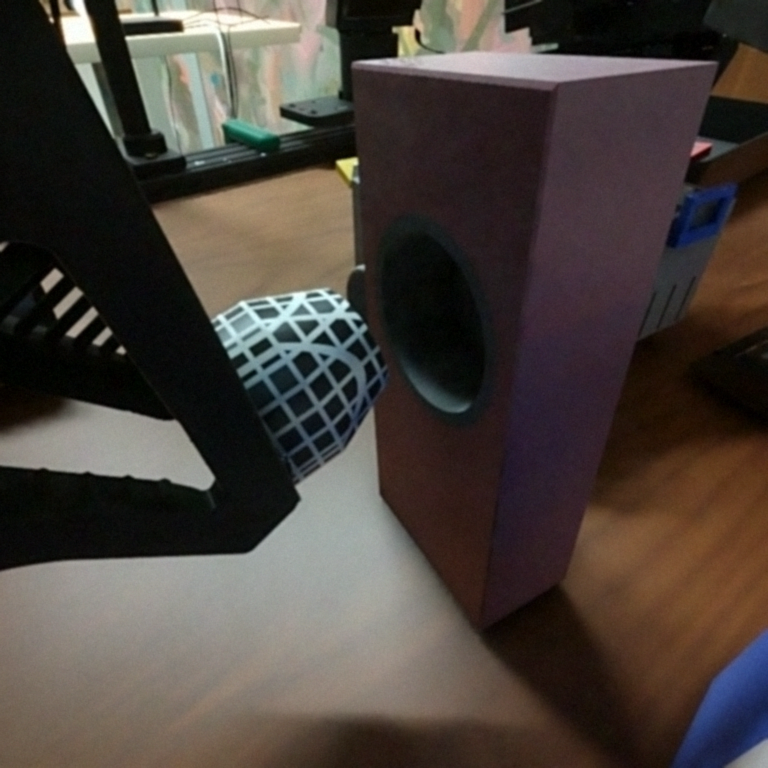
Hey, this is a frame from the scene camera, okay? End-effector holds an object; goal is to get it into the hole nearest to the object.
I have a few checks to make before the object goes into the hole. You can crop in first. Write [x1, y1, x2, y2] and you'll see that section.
[180, 150, 580, 550]
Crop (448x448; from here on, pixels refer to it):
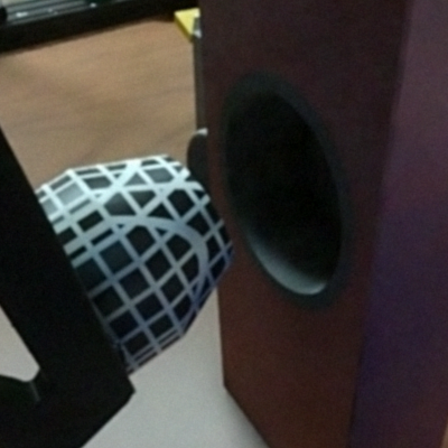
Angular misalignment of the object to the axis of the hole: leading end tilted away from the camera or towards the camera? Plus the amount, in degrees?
7 degrees towards
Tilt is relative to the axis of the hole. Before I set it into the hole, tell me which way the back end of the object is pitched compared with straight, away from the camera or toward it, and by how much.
Away from the camera by 7°
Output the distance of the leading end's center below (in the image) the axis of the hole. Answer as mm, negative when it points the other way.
-2
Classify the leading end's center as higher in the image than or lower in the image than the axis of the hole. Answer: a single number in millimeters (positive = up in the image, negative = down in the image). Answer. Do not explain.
2
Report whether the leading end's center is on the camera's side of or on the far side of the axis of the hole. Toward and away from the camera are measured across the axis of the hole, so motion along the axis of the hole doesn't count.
Camera's side
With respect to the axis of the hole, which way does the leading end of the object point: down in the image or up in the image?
Up
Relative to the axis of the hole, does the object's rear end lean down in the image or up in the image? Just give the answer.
Down
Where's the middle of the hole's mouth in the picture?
x=275, y=196
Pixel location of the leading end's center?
x=197, y=208
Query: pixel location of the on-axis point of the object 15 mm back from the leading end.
x=135, y=250
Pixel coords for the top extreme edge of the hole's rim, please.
x=244, y=95
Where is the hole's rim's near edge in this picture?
x=333, y=179
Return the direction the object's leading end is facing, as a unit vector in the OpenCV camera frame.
[0.80, -0.56, 0.22]
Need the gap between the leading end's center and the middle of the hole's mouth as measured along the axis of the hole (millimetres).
18
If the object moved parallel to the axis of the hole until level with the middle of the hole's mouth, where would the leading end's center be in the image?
x=274, y=184
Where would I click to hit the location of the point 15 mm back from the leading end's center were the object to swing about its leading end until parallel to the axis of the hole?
x=127, y=230
